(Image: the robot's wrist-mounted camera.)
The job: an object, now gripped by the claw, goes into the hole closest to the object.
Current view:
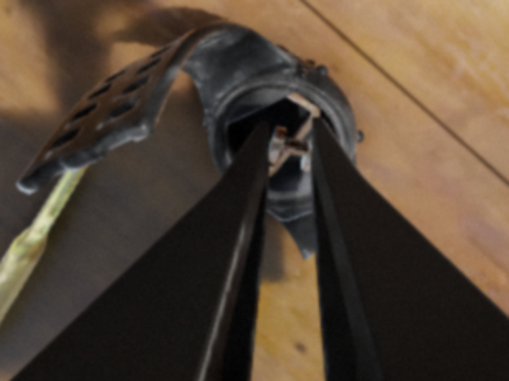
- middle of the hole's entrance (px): (278, 144)
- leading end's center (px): (293, 143)
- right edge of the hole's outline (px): (336, 158)
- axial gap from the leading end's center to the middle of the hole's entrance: 3.5 mm
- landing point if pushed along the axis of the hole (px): (294, 137)
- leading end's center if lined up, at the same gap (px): (277, 151)

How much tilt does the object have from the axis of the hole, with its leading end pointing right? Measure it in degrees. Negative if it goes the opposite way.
-8

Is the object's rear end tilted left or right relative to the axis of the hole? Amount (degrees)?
8° right

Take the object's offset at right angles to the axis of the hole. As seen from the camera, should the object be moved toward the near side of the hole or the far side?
far

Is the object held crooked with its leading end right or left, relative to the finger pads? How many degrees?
Hard to tell from this view: probably between 17° left and 15° right. A closer look or another angle would help.

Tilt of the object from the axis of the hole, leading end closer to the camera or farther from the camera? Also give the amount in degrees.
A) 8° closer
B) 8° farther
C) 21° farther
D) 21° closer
D

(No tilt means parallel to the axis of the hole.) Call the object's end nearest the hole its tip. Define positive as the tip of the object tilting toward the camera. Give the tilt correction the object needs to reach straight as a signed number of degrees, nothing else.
-21
